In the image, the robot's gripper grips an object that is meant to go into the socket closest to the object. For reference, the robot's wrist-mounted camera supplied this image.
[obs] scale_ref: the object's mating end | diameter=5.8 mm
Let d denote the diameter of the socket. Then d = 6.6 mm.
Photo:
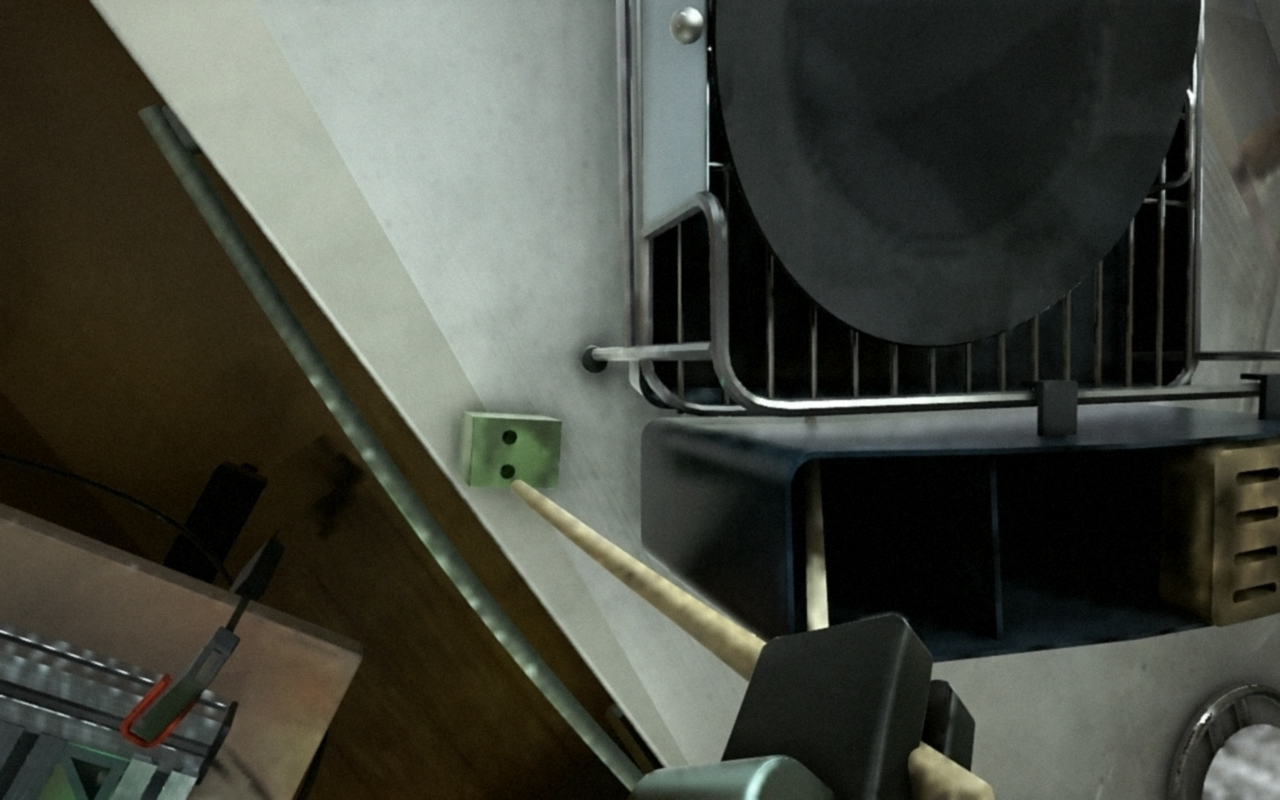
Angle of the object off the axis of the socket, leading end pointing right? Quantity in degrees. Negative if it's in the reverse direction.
-1
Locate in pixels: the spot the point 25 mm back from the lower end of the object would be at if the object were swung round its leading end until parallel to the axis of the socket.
(529, 496)
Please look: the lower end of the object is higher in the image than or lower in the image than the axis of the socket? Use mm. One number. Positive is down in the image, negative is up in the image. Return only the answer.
0
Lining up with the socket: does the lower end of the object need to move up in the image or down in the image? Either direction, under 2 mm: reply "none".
none
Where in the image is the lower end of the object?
(517, 486)
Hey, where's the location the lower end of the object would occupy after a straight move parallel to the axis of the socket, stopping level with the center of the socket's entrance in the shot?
(498, 472)
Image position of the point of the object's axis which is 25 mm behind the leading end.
(530, 496)
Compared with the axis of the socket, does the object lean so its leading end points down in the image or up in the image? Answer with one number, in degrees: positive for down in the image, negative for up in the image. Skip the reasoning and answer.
0
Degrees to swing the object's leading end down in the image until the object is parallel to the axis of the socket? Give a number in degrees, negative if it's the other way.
0
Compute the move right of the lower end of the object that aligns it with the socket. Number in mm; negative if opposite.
4
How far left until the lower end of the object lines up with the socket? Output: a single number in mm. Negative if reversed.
-4
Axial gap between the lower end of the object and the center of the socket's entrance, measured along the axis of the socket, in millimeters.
Unclear from nearly end-on: about 24 to 60 mm. A look from the side would help.
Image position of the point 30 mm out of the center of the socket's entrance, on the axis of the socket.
(519, 480)
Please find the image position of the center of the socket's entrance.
(507, 471)
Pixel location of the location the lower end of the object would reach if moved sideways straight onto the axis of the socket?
(527, 486)
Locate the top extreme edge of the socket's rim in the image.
(507, 464)
